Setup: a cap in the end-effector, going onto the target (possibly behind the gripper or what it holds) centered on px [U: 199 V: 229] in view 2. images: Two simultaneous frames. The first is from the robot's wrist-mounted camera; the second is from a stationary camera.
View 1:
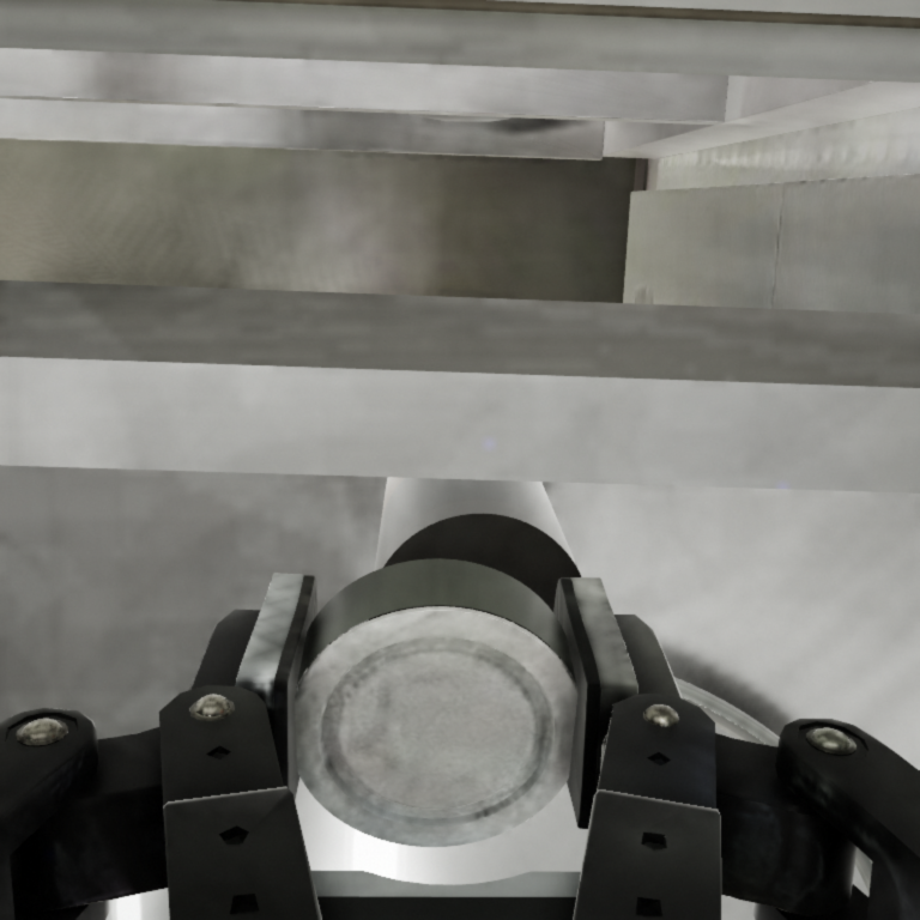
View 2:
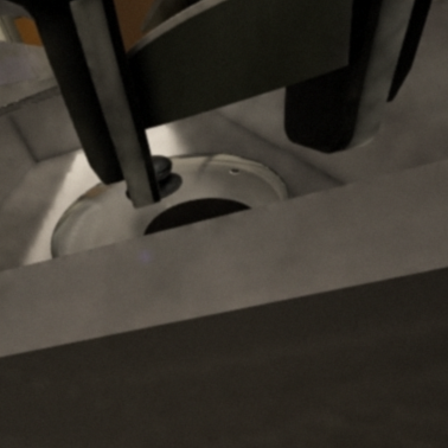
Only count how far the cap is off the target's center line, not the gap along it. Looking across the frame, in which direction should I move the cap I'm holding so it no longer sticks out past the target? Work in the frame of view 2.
To the left.
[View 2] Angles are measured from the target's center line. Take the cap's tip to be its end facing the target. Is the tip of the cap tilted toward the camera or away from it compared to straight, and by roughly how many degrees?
Toward the camera, 11°
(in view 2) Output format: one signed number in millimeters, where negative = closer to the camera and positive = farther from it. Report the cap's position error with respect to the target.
-3.2
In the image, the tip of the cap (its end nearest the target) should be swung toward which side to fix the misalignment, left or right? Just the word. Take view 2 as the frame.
left
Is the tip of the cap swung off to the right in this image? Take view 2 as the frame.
Yes.
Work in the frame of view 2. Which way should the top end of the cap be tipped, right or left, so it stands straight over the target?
It should be tipped right.
